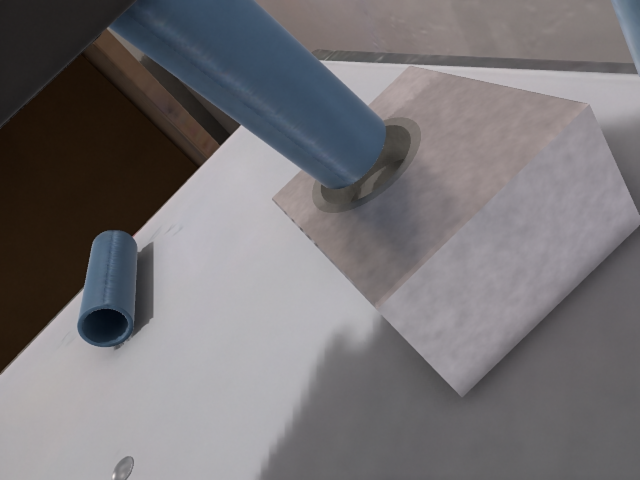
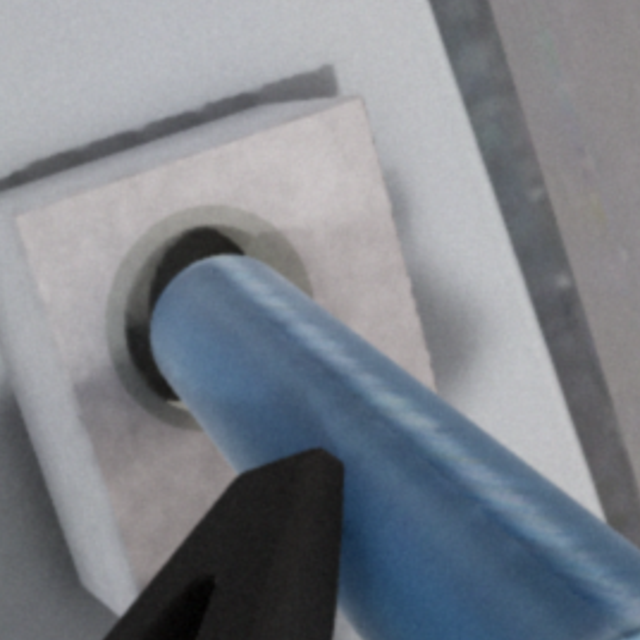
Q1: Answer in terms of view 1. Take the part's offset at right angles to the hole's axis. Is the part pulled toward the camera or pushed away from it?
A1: pulled
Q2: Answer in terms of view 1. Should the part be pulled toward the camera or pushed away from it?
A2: pushed
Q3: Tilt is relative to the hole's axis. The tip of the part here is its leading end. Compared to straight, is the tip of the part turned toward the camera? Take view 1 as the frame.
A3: No
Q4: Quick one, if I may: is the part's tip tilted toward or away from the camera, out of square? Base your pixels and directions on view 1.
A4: Away
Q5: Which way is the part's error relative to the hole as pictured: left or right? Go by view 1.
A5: Left
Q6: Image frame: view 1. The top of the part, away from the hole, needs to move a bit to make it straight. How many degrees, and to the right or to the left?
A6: 10° to the right
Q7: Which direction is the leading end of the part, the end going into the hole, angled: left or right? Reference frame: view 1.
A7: right
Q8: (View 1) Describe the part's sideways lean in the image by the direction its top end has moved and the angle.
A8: Left, 10°
